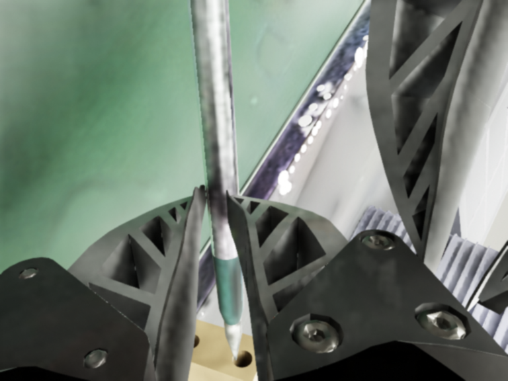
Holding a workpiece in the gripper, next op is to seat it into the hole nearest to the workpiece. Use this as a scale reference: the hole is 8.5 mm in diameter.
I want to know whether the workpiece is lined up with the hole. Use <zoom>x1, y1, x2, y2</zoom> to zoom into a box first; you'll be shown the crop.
<zoom>180, 281, 280, 381</zoom>
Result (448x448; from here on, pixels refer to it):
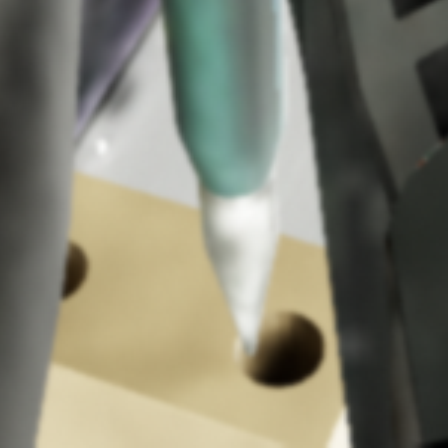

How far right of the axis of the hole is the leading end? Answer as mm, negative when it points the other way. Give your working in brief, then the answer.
Leading end at (249, 351), hole at (279, 348)
Gap along the axis ≈ 2.0 mm
Pushed straight in, it lands at (250, 366)
Its miss has a component of 30.1 px left
Scale that way ≈ 10.71 px/mm
Offset = 30.1 / 10.71 = 2.8 mm
Answer: -2.8

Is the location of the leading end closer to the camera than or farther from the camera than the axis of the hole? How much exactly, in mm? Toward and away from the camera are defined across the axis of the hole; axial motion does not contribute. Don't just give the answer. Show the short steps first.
Leading end at (249, 351), hole at (279, 348)
Gap along the axis ≈ 2.0 mm
Pushed straight in, it lands at (250, 366)
Its miss has a component of 15.5 px closer to the camera
Scale that way ≈ 9.12 px/mm
Offset = 15.5 / 9.12 = 1.7 mm
Answer: Closer, 1.7 mm
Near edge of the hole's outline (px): (282, 387)
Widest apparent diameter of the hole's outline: 90 px
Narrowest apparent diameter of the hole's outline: 76 px
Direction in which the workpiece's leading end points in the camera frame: [0.03, 0.90, 0.43]
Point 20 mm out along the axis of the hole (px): (272, 191)
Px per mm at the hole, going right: 10.6
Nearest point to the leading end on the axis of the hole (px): (279, 333)
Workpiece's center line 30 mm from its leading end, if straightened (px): (235, 104)
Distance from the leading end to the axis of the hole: 3.3 mm
